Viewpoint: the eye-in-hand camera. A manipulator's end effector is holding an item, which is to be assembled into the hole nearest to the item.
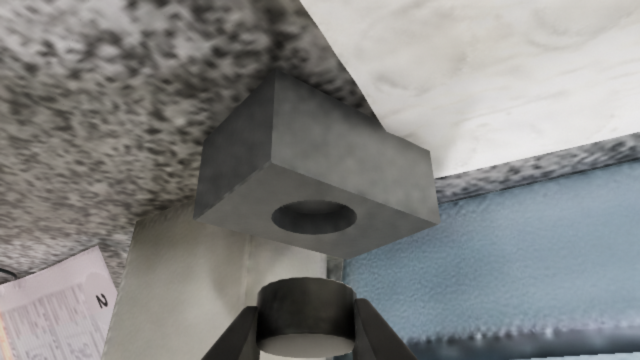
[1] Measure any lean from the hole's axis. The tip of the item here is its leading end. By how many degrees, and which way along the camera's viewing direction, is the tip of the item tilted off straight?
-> 5° away from the camera
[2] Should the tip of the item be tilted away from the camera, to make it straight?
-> No
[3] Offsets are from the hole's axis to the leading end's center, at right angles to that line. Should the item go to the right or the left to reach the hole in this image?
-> The right
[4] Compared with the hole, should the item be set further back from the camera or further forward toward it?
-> Further back
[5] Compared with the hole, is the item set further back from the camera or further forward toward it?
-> Further forward
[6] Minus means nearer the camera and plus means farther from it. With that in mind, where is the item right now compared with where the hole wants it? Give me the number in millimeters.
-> -16.6 mm
